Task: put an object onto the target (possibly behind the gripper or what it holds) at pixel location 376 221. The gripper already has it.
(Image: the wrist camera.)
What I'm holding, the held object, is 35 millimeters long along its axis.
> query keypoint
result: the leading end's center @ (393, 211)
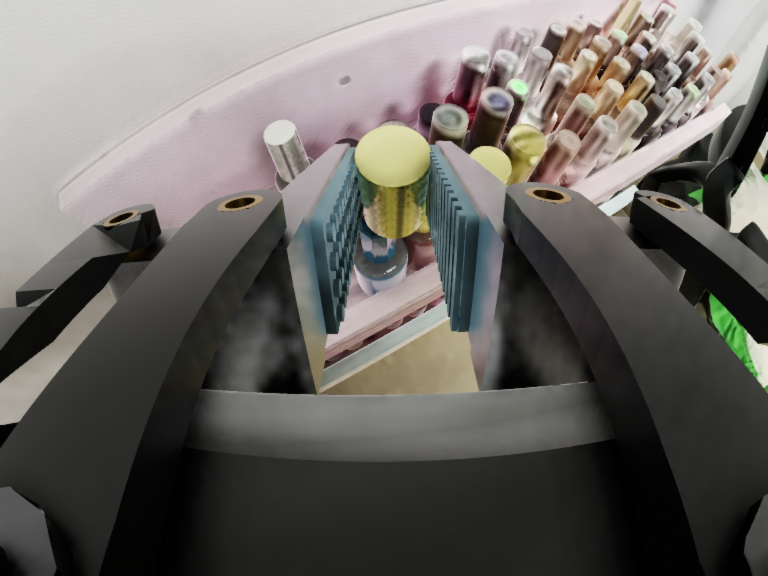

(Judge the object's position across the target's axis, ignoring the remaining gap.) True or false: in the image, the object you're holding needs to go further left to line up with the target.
True
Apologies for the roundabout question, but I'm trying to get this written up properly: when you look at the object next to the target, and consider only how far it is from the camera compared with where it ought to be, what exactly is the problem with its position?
It's too close to the camera
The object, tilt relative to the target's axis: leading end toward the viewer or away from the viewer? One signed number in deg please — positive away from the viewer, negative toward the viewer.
1
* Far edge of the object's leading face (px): (392, 185)
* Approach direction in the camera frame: [0.02, 0.26, 0.97]
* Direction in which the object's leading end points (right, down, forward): [0.03, 0.25, 0.97]
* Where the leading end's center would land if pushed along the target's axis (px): (393, 236)
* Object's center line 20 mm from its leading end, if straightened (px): (394, 181)
